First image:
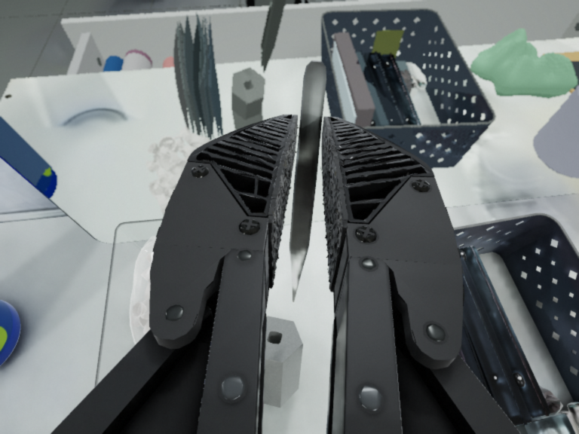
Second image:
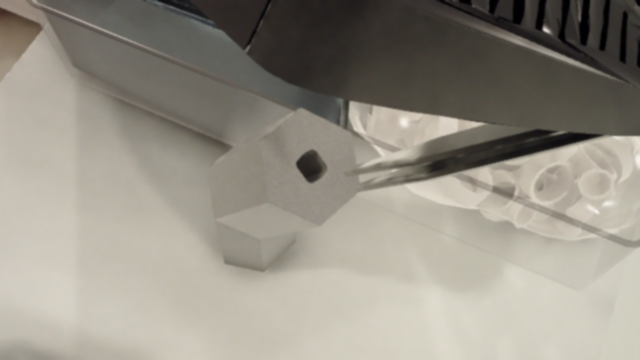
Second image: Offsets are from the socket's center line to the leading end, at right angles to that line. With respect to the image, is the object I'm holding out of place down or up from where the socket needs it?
down
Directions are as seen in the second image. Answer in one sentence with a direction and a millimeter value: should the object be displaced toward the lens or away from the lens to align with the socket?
It should be displaced 8 mm away from the lens.
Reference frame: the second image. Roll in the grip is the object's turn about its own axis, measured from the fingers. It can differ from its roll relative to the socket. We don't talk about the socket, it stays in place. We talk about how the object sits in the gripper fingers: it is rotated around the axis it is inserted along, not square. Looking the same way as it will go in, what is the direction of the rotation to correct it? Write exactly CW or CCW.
CCW
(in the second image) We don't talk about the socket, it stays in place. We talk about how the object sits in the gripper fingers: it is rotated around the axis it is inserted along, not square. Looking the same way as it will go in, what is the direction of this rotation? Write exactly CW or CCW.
CW
